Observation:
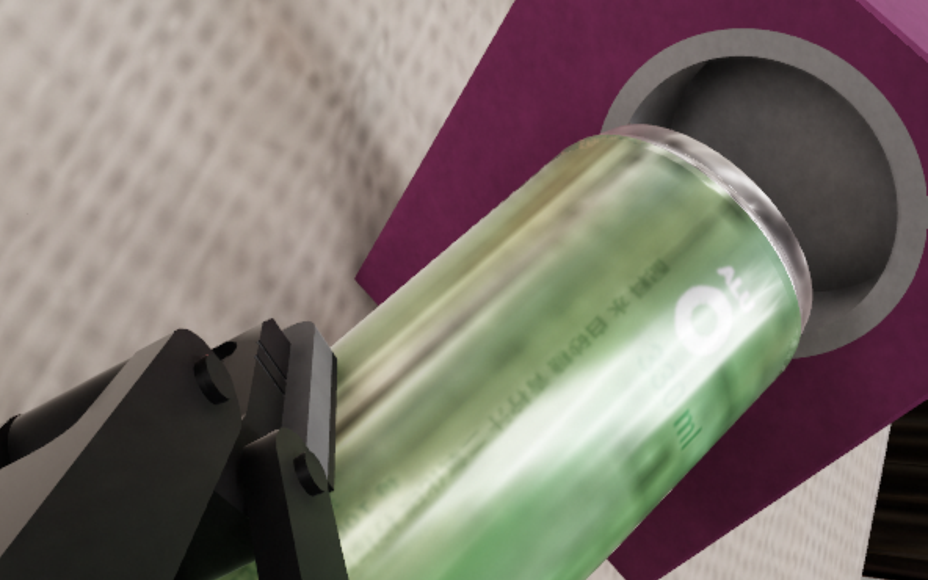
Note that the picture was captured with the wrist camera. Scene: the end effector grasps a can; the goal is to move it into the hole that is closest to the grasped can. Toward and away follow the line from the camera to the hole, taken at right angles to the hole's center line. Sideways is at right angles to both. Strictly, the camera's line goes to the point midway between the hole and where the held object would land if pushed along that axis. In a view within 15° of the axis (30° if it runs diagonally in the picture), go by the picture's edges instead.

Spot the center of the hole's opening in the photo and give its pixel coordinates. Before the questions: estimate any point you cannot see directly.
[743, 203]
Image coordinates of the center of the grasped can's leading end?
[692, 237]
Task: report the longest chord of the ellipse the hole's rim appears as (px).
297
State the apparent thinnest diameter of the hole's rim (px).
264
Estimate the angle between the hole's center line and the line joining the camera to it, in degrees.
31
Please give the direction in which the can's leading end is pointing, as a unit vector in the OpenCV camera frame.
[0.72, -0.62, 0.32]
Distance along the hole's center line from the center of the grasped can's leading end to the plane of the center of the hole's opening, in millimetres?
20.7 mm
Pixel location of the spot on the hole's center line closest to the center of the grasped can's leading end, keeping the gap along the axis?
[694, 239]
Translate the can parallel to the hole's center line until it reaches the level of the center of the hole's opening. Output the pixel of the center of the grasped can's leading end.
[741, 201]
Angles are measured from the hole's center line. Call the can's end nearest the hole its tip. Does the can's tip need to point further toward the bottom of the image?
Yes
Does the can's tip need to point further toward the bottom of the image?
Yes
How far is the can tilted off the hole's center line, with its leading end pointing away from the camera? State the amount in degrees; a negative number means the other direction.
-23
